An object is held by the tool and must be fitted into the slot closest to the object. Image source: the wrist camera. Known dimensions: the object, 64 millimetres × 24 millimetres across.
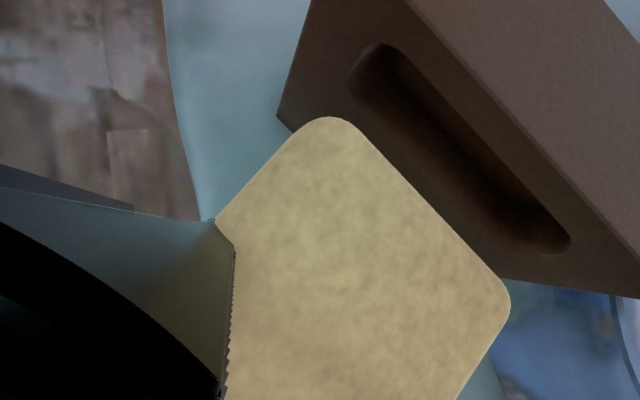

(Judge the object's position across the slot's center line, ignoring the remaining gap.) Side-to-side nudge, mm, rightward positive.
-0.9 mm
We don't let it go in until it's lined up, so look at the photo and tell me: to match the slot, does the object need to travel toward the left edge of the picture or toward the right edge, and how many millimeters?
Toward the left edge, 0.9 mm
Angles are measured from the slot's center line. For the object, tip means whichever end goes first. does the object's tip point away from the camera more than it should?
no
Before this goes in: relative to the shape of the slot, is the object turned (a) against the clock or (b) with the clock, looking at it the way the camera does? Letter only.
b
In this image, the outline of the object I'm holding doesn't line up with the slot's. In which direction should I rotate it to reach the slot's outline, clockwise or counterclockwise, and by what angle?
Counterclockwise, 8°.
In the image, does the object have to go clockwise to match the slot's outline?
No.
